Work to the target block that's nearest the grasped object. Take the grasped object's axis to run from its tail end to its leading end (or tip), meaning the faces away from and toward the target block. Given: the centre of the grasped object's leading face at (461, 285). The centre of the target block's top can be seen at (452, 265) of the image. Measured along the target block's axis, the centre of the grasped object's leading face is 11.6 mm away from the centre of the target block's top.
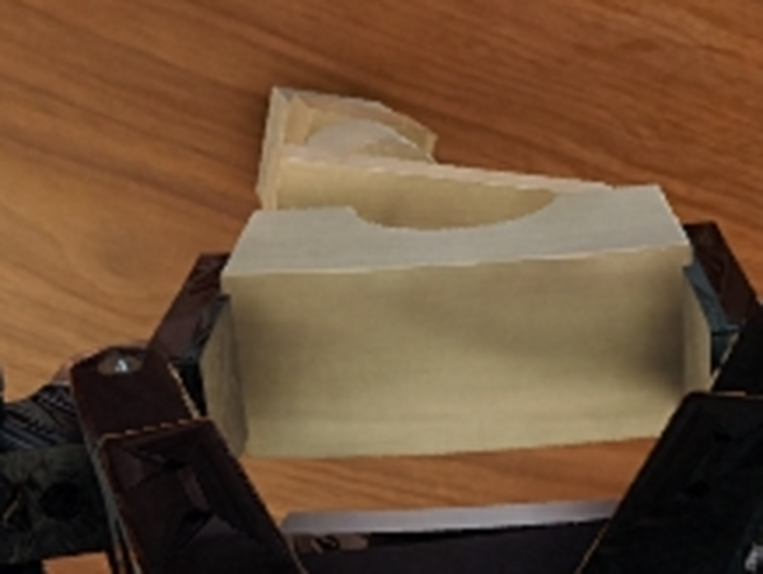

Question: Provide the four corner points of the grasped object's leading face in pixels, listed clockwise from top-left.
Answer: (252, 209), (658, 182), (663, 350), (272, 375)
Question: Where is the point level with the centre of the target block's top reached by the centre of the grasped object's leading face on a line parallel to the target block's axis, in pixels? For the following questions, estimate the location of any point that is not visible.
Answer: (442, 266)
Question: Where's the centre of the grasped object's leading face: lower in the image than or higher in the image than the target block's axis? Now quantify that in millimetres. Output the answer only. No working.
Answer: 0.1 mm lower
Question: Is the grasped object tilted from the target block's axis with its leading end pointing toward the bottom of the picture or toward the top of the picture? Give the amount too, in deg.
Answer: 5 degrees up
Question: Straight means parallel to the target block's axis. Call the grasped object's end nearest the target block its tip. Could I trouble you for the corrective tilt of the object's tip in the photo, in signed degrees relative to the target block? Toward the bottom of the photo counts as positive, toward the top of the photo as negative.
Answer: +5°
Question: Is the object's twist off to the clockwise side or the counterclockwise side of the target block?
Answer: counterclockwise
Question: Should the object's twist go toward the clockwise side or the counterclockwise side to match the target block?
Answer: clockwise
